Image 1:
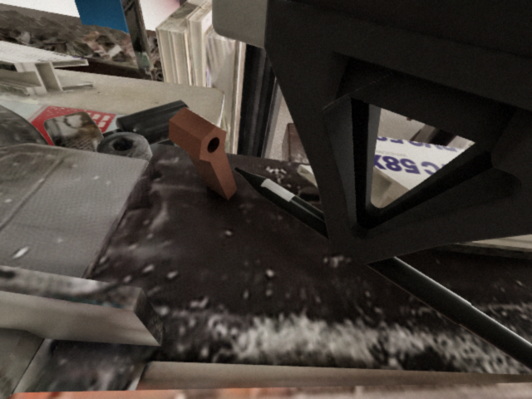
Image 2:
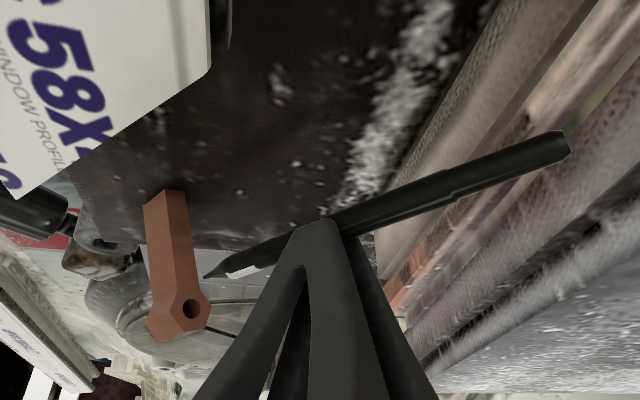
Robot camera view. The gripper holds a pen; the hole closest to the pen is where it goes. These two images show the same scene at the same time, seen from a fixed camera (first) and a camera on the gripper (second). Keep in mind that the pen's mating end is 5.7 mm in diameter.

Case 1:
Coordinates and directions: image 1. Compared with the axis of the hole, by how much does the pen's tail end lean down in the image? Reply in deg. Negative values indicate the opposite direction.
0

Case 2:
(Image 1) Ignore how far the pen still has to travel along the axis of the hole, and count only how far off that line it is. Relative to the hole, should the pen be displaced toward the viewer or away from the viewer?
Toward the viewer

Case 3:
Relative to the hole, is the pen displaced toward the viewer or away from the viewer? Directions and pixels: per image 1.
Away from the viewer

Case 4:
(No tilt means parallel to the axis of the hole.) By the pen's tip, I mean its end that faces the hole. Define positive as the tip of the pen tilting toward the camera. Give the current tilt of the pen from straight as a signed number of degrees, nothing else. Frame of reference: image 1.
-4

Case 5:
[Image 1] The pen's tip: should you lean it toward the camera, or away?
toward
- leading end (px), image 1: x=235, y=168
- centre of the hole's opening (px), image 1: x=213, y=145
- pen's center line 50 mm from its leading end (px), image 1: x=324, y=225
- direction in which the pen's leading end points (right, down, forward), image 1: [-0.78, -0.51, 0.36]
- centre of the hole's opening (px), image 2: x=191, y=308
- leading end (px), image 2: x=204, y=277
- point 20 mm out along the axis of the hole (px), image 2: x=220, y=296
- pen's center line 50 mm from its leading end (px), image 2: x=294, y=243
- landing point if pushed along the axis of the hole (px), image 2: x=188, y=285
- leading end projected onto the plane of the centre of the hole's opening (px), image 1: x=217, y=157

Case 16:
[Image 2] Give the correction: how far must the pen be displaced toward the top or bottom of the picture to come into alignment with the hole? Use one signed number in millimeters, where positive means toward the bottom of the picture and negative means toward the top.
+9 mm

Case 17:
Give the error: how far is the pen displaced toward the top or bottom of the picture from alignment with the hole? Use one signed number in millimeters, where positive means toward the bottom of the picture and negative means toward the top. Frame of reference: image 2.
-9 mm
